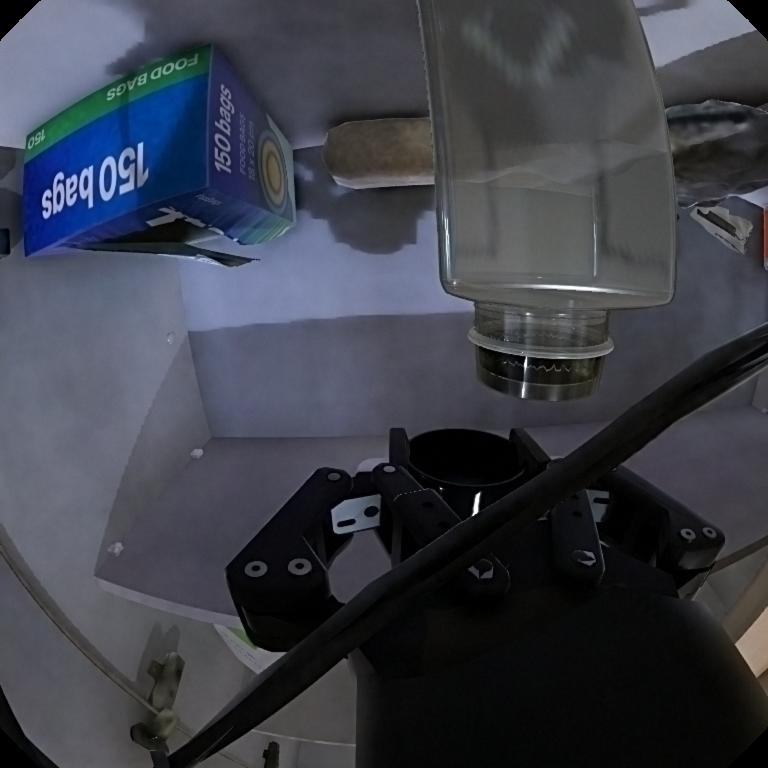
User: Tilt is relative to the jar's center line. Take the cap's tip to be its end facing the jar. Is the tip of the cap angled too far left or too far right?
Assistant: Too far right
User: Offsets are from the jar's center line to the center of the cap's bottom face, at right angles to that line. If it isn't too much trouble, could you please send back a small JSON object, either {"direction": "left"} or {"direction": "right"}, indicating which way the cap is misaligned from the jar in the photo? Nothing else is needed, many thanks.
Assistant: {"direction": "left"}
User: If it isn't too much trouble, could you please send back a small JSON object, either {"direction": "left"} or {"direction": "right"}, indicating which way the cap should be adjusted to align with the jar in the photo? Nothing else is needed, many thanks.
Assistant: {"direction": "right"}
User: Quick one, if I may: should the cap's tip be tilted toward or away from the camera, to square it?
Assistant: Toward
